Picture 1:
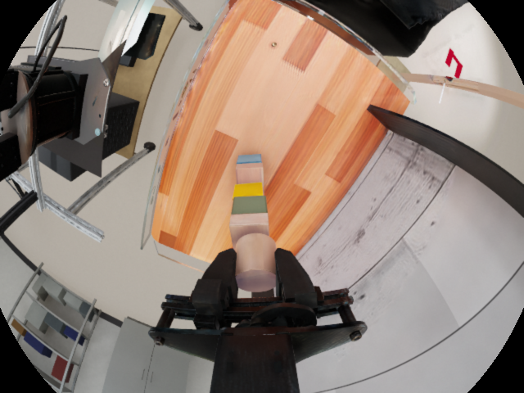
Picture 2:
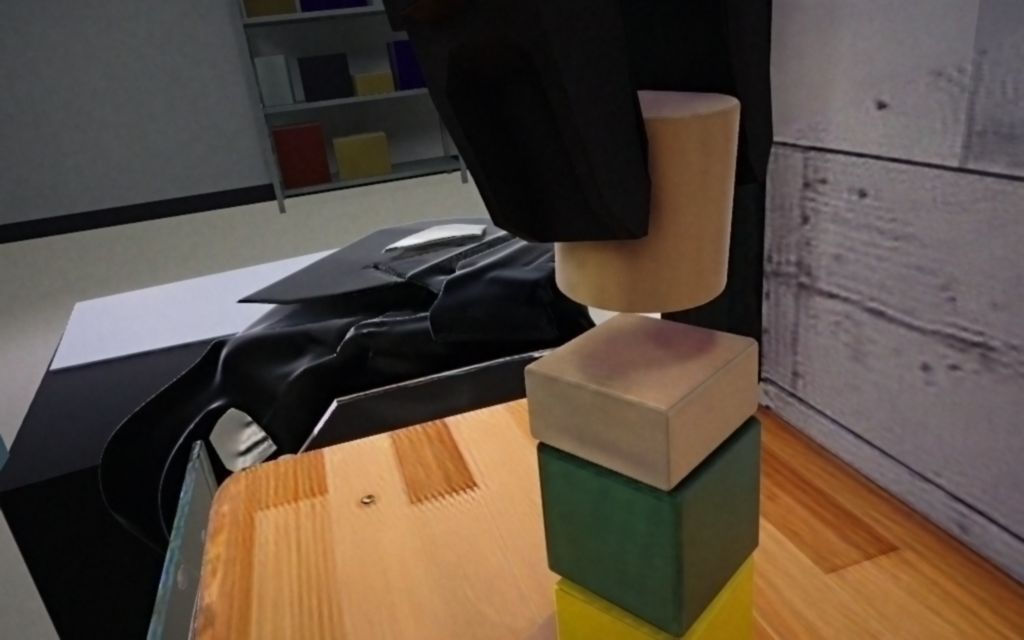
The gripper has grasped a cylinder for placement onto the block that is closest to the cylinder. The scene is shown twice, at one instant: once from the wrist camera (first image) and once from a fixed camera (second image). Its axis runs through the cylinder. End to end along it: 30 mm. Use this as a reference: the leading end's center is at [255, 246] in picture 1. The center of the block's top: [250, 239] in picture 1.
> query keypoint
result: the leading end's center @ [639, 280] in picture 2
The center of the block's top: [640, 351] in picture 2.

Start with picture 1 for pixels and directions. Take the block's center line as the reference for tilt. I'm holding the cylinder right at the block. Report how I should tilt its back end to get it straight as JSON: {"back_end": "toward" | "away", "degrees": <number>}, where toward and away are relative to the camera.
{"back_end": "toward", "degrees": 4}

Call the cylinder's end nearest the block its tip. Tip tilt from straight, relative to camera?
4° toward the camera.

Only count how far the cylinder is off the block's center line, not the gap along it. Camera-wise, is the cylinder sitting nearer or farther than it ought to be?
nearer

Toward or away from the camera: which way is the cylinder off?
Toward the camera
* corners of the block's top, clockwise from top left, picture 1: [228, 225], [269, 223], [269, 251], [233, 252]
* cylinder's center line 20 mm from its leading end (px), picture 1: [256, 269]
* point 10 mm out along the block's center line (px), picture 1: [249, 248]
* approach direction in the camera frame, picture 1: [-0.03, -0.51, 0.86]
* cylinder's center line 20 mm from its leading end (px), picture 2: [642, 166]
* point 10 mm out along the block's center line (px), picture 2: [638, 297]
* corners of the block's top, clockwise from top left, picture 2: [520, 365], [620, 308], [761, 337], [668, 410]
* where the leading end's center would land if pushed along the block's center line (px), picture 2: [641, 338]
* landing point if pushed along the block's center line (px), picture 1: [255, 236]

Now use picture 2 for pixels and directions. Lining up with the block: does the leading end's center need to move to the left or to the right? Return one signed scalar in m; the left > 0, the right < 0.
0.0003

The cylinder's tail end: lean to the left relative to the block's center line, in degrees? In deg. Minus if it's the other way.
-3

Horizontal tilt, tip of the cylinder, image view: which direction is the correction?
Right

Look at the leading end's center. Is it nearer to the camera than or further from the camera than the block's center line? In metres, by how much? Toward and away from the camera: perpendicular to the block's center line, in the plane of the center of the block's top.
further, 0.0054 m

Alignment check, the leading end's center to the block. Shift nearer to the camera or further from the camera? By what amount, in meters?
nearer, 0.0054 m
